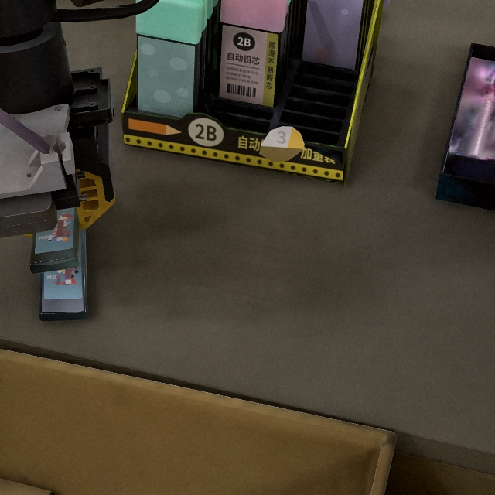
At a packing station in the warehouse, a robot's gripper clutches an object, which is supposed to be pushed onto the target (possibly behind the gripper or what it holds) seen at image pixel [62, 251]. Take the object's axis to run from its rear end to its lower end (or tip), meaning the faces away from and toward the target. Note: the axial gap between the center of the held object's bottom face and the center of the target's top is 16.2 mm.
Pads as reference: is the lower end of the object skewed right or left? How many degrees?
Can't tell exactly from this view: probably between 24° left and 13° right. I'd look again from closer, or from another side.
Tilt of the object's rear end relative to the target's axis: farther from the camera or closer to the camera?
Farther
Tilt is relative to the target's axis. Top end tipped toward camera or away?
away
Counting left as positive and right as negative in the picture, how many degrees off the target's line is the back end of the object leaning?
8°
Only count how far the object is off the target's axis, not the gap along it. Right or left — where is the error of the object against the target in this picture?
Left
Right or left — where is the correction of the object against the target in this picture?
Right
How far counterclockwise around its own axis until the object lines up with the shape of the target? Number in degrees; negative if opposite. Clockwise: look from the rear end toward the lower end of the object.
0
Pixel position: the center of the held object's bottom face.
[58, 230]
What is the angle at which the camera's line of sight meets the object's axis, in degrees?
63°
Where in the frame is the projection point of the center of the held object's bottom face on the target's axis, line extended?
[62, 233]
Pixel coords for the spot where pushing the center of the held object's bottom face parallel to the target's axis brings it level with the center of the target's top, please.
[59, 248]
